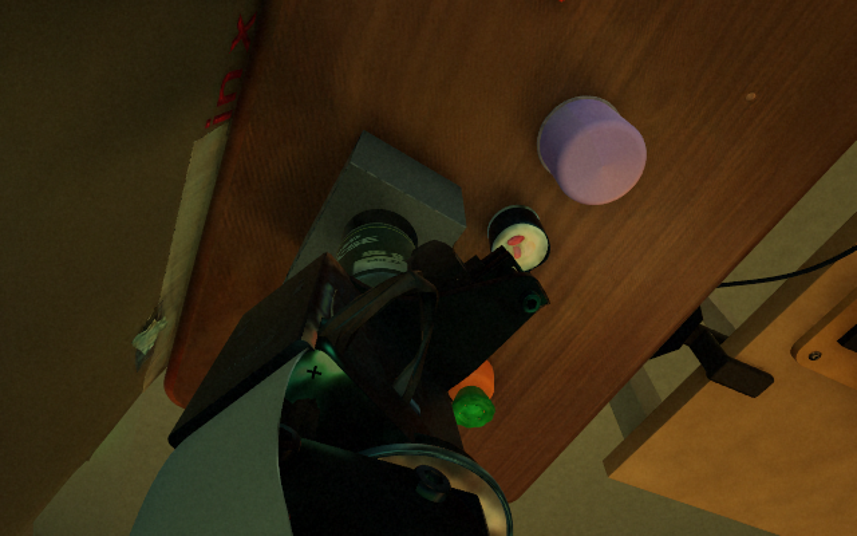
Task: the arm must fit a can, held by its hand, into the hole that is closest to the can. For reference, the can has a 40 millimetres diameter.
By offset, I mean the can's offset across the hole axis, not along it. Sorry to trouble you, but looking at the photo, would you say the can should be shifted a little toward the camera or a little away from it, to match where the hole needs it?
away
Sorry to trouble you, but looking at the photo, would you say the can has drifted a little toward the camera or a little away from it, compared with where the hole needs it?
toward
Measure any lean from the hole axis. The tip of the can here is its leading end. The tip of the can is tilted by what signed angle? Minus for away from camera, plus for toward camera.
-14°
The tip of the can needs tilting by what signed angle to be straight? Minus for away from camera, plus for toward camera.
+14°
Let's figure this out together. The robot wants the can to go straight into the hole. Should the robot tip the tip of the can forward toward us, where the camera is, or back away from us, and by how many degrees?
Forward toward us, 14 degrees.
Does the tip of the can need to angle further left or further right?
Further right
